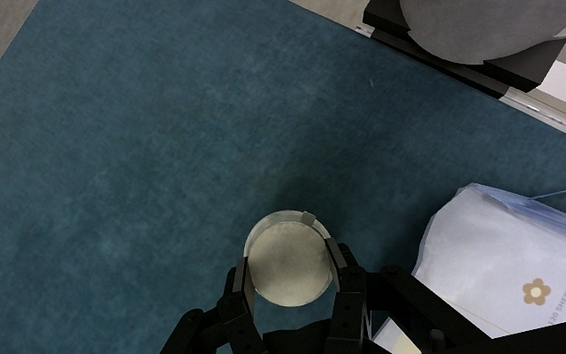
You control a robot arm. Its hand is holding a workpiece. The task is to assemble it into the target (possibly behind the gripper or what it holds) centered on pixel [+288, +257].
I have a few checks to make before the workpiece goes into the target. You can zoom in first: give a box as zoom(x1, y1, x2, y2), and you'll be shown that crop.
zoom(210, 140, 410, 340)
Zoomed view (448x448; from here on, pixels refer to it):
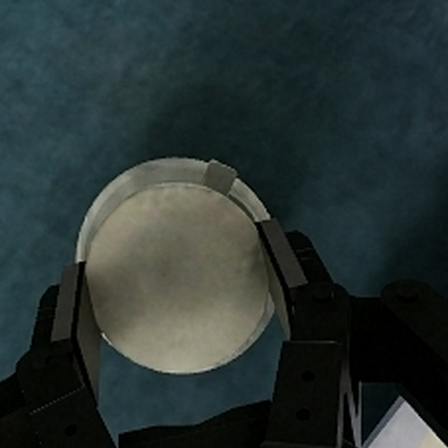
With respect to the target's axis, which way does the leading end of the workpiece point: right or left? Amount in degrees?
left, 10°
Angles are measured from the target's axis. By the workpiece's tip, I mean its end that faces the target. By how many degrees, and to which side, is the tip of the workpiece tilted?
10° to the left
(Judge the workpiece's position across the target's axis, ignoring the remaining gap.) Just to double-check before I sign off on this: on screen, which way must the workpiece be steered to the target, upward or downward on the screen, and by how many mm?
Downward, 3 mm
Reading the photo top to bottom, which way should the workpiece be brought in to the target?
Toward the bottom
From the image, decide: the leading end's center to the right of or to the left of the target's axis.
right
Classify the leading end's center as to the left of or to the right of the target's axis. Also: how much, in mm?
right, 3 mm
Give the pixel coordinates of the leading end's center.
(176, 262)
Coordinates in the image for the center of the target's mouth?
(175, 264)
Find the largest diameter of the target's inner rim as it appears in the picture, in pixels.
200 px
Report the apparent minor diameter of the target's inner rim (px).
188 px
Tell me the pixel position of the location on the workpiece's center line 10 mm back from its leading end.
(177, 270)
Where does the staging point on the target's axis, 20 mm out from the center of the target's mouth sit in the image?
(165, 274)
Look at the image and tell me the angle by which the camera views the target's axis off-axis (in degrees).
13°
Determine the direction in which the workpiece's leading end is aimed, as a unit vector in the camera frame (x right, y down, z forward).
[0.01, 0.05, 1.00]
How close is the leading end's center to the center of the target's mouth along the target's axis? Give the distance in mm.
Can't tell exactly when looking along the axis: about 12 to 36 mm. A look from the side would settle it.
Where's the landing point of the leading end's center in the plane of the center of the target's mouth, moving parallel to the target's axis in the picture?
(184, 254)
